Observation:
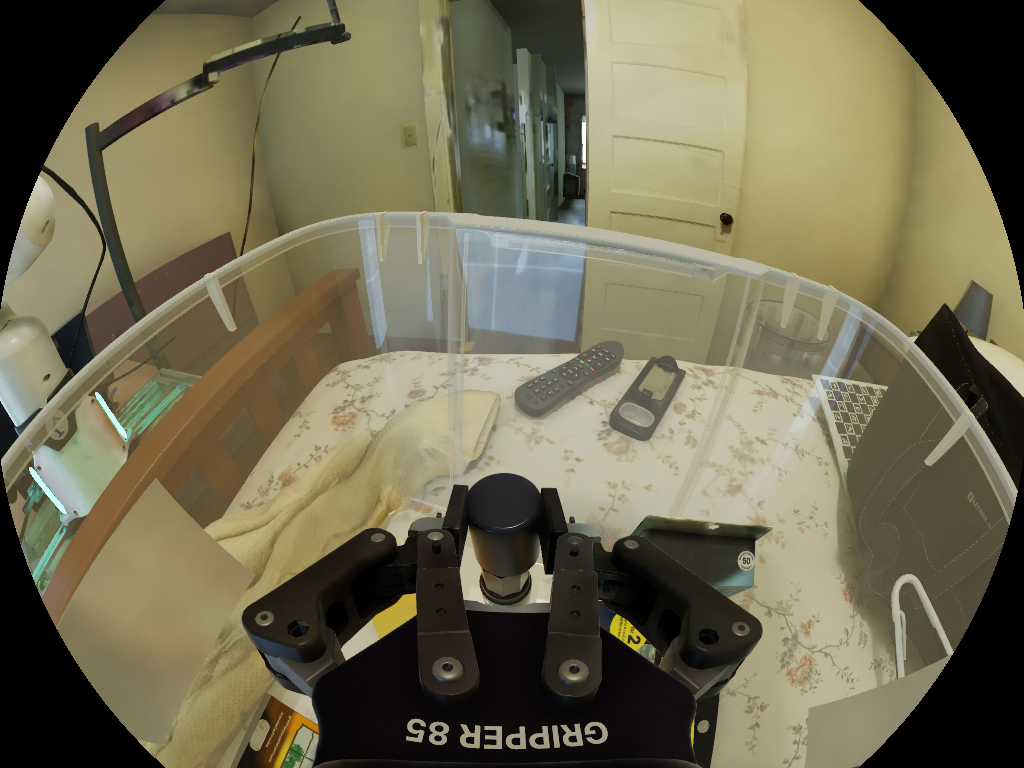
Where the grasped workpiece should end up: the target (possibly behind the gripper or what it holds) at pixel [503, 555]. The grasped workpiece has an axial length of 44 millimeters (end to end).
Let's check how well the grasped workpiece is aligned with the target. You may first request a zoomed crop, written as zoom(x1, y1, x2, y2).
zoom(440, 470, 580, 610)
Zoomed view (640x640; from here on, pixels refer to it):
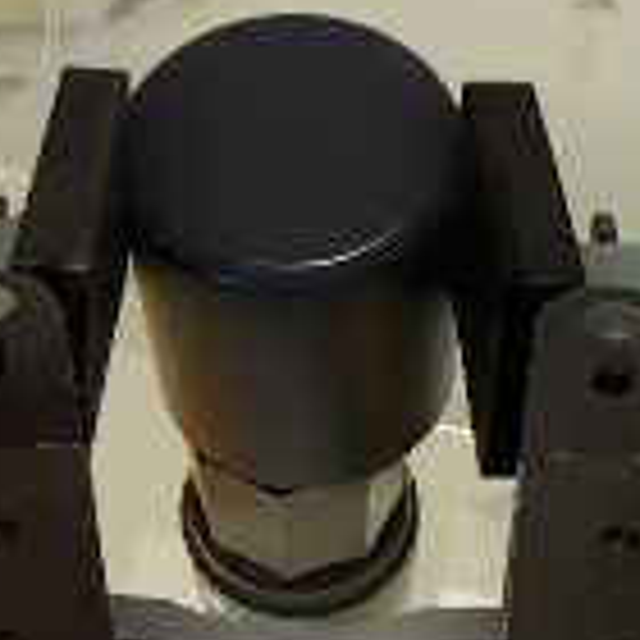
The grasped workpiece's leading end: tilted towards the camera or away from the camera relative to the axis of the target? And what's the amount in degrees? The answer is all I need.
Towards, 4 degrees
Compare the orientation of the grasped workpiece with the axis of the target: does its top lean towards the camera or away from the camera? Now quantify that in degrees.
Away, 4 degrees
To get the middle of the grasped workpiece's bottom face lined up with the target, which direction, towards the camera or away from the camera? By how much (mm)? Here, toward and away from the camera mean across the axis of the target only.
Away, 1.7 mm
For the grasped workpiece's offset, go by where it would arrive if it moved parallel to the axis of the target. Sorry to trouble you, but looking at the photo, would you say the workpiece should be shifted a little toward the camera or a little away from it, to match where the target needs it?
away
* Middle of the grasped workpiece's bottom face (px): (306, 358)
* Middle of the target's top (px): (289, 390)
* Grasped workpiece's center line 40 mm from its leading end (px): (290, 159)
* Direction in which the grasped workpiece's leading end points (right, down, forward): [0.03, 0.82, 0.56]
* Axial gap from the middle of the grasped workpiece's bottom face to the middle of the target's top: 12.7 mm
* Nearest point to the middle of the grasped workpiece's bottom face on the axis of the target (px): (285, 346)
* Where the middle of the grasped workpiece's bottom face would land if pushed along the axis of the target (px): (309, 401)
